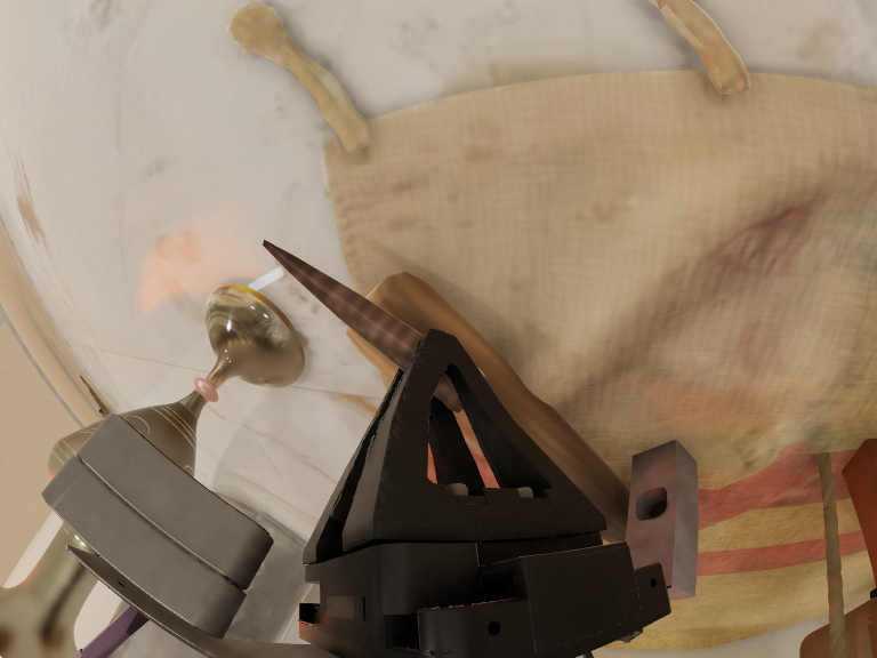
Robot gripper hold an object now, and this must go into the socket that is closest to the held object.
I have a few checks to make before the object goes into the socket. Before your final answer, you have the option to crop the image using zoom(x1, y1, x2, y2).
zoom(290, 188, 760, 658)
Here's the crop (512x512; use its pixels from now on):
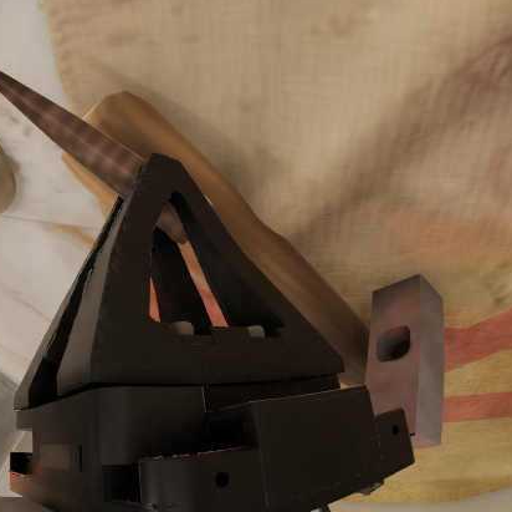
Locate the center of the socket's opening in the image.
(393, 343)
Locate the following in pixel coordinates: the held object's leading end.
(196, 224)
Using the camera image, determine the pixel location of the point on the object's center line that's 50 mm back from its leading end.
(77, 138)
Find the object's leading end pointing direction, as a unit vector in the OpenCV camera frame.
[0.81, 0.58, 0.02]
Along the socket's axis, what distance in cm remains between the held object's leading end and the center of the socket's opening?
11.9 cm
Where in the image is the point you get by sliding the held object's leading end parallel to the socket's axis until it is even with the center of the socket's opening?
(379, 362)
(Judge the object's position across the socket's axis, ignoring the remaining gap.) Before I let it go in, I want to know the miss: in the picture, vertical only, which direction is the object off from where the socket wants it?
Down
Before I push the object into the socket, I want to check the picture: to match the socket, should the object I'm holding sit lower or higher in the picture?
higher
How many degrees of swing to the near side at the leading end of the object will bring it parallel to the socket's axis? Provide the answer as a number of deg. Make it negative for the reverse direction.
-10
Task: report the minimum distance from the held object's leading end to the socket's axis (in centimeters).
1.1 cm
